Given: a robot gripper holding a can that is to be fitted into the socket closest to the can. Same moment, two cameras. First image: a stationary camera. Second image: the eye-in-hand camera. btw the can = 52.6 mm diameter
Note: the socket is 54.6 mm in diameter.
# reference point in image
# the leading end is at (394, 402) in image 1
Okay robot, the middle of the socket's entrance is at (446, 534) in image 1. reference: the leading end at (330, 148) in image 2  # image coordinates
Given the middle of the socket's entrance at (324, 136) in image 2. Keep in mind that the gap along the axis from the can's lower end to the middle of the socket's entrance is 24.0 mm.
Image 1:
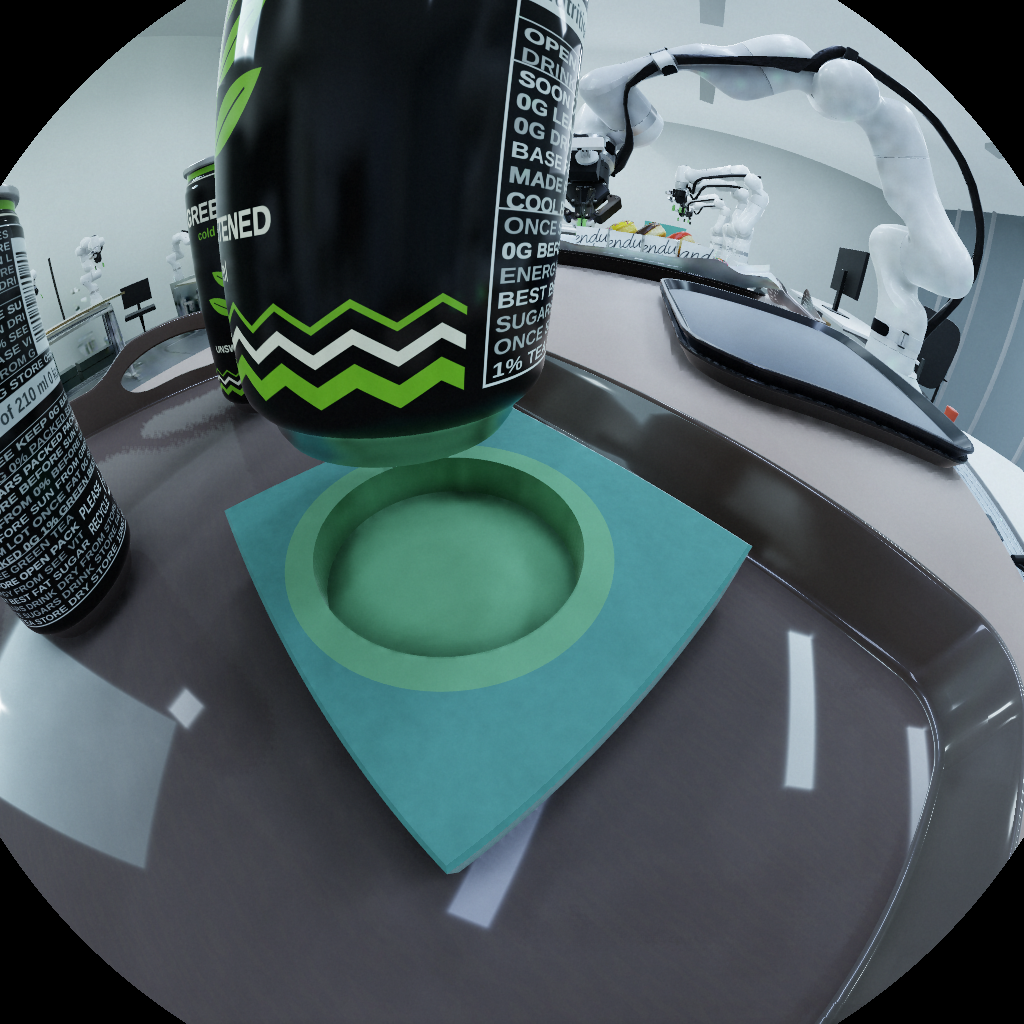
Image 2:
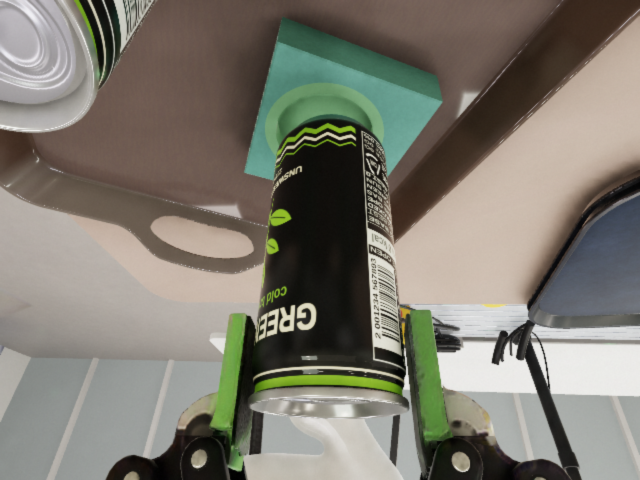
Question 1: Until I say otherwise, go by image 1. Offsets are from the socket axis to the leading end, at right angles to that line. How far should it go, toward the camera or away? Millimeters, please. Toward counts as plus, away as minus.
+11.7 mm

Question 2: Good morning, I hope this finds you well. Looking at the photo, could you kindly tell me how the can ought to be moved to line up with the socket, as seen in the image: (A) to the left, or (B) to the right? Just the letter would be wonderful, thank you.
B

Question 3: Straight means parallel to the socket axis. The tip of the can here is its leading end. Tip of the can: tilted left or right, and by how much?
Left by 2.4°

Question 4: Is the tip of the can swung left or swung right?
It's swung left.
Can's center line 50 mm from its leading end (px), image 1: (394, 120)
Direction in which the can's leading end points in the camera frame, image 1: [-0.09, 0.75, 0.65]
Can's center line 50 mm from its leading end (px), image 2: (329, 232)
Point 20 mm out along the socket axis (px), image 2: (322, 161)
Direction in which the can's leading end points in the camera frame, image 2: [0.02, -0.85, 0.52]
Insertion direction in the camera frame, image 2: [0.05, -0.83, 0.55]
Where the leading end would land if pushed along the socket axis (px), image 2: (332, 117)
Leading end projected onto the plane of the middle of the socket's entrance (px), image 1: (407, 501)

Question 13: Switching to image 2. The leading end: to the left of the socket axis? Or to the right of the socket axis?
Right

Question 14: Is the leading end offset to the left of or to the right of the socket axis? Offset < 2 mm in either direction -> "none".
Right

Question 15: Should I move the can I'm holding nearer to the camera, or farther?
I should move it farther.

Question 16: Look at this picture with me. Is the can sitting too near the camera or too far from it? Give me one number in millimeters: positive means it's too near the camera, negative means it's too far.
+13.3 mm
